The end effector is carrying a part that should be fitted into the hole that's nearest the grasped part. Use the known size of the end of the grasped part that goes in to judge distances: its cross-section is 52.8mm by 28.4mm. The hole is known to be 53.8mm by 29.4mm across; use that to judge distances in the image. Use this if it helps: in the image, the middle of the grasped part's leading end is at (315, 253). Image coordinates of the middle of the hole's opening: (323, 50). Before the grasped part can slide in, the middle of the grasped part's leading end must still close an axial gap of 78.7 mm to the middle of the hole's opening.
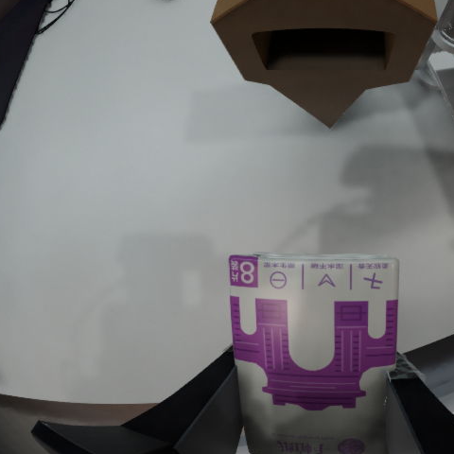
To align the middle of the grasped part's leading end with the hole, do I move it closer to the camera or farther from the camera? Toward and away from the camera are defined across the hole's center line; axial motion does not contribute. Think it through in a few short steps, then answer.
Leading end at (315, 253), hole at (323, 50)
Gap along the axis ≈ 78.7 mm
Pushed straight in, it lands at (323, 46)
Its miss has a component of 4.1 px closer to the camera
Scale that way ≈ 1.41 px/mm
Offset = 4.1 / 1.41 = 2.9 mm
Answer: Farther
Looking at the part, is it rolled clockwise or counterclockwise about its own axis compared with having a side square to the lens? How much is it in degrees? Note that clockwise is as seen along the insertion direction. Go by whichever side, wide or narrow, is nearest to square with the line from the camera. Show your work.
Across its leading end, its midline runs from (240, 252) to (393, 254)
Square to the camera, that would run from (238, 252) to (391, 253)
So it's rolled about 6° counterclockwise
Answer: Counterclockwise, 6°
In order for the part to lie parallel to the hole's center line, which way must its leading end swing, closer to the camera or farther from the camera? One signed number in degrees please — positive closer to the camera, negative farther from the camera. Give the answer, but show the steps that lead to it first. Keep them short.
If it were straight, the part would be seen about 94° from end-on
It's seen about 93° from end-on
Its back end leans 94 - 93 = 1° closer to the camera, so its leading end points farther from the camera
Answer: 1
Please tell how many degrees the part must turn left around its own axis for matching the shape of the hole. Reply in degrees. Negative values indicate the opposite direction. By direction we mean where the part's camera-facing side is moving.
-1
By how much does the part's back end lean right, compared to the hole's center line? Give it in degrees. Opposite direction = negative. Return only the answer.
1
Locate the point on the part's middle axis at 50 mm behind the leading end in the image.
(317, 389)
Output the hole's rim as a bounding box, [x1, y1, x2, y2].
[249, 31, 397, 71]
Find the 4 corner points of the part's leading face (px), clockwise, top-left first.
(225, 254), (252, 250), (387, 252), (401, 256)
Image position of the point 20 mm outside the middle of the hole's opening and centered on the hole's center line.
(320, 93)
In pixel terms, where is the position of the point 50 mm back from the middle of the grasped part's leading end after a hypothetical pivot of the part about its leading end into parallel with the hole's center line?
(316, 388)
